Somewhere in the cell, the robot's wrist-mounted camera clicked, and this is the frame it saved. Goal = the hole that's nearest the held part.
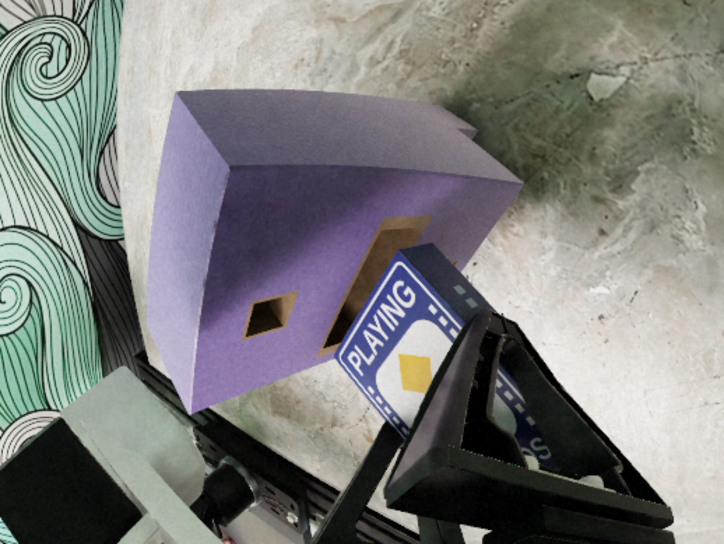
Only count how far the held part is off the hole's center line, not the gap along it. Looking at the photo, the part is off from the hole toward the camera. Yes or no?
Yes

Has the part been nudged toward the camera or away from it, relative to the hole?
Toward it

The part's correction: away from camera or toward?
Away from the camera.

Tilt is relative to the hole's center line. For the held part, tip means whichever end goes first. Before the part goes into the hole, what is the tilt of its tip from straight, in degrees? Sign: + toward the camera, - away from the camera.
+5°

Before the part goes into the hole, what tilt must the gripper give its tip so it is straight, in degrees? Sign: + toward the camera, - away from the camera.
-5°

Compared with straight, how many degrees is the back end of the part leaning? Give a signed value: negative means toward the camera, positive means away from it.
+5°
